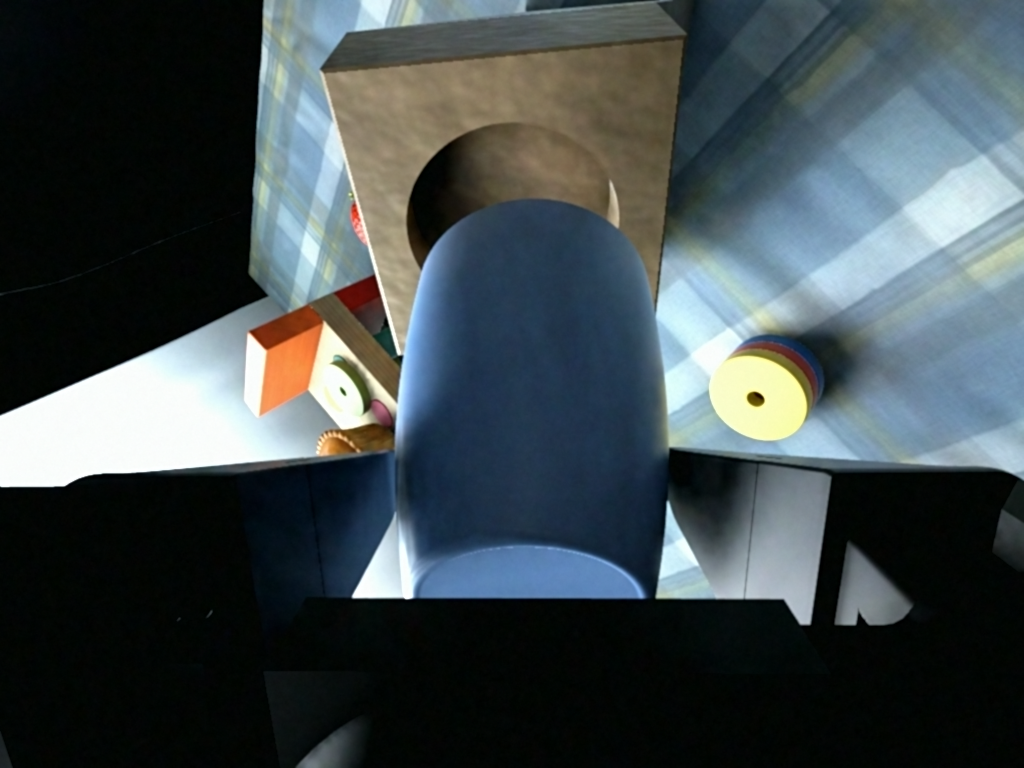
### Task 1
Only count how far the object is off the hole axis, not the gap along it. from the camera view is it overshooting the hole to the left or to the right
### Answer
to the right
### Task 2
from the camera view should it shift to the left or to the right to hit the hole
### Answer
to the left
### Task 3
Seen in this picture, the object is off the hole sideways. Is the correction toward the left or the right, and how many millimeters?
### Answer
Toward the left, 5 mm
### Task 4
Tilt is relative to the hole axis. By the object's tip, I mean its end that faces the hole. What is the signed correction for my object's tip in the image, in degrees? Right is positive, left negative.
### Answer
-3°
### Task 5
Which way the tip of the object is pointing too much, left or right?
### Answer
It points too much to the right.
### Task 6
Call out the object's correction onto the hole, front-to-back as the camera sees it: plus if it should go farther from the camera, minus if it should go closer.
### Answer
-10 mm
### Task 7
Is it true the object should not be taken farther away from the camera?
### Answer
Yes
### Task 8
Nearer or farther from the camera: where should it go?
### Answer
nearer
